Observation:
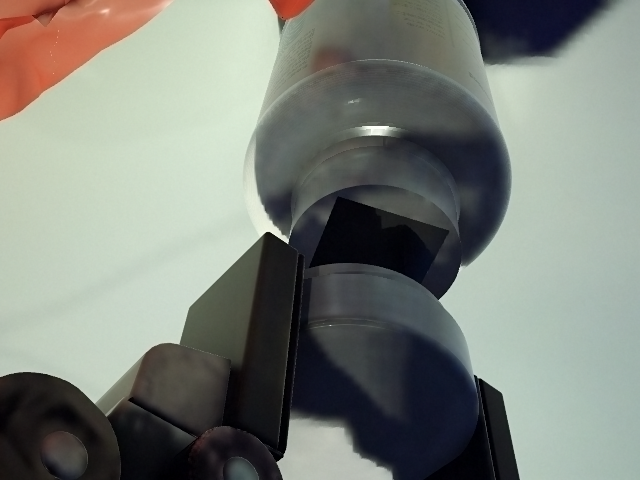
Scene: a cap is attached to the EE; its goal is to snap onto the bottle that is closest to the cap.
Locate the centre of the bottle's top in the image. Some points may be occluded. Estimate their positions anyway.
(373,257)
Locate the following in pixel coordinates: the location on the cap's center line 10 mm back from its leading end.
(347,392)
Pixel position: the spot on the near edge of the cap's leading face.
(349,263)
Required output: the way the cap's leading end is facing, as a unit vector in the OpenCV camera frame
[0.03, -0.57, 0.82]
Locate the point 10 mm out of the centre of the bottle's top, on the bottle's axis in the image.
(372,293)
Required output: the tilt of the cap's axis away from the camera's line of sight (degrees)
43°
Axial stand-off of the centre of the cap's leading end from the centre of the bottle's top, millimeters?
17.8 mm
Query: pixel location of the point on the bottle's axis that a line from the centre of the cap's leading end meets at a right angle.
(372,324)
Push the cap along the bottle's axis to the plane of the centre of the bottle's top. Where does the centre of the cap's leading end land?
(351,281)
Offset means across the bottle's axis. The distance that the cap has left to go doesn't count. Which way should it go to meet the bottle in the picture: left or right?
Right
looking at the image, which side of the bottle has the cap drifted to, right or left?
left
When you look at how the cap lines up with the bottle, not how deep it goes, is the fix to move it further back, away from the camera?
No
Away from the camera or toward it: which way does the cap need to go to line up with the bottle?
toward
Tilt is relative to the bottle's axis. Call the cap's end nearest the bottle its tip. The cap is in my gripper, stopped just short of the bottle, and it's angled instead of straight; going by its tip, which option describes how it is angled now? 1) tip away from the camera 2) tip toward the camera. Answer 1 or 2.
1
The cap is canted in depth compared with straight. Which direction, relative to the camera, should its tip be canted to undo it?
Toward the camera
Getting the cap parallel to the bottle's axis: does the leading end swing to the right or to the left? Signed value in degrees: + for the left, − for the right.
-3
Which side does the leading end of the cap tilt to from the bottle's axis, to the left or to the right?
left
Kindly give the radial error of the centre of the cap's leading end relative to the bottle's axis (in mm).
7.1 mm
